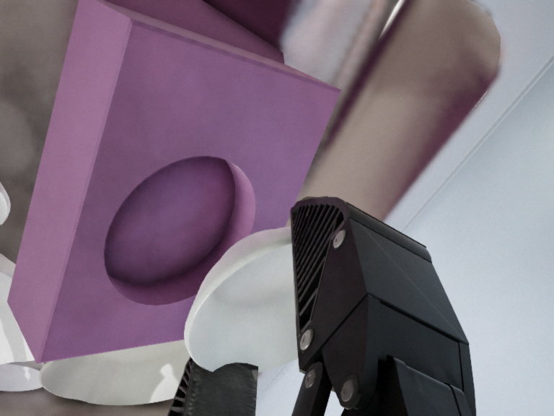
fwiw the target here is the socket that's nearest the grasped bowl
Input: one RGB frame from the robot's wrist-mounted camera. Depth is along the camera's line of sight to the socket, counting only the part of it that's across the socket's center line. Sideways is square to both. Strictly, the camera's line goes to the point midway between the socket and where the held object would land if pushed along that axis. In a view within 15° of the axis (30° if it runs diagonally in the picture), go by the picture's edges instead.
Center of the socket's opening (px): (186, 234)
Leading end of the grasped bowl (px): (259, 264)
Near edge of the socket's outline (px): (134, 188)
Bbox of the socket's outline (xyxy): [104, 156, 255, 304]
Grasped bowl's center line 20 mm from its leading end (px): (280, 304)
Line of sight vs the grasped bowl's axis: 52°
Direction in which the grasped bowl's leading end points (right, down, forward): [-0.40, -0.62, 0.67]
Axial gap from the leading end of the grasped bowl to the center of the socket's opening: 19 mm
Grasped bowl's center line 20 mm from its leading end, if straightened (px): (292, 294)
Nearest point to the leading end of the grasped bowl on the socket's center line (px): (213, 261)
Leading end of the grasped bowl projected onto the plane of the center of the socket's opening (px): (231, 239)
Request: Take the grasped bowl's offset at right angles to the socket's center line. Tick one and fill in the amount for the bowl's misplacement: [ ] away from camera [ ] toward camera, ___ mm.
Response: Away from camera, 20 mm
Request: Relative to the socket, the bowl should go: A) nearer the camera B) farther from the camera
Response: A
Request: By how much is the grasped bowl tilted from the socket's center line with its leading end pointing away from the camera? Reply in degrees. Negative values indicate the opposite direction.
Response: 1
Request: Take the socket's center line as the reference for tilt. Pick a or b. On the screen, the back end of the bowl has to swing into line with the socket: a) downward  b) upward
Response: b
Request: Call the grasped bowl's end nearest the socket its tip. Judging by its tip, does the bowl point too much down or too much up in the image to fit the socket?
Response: up
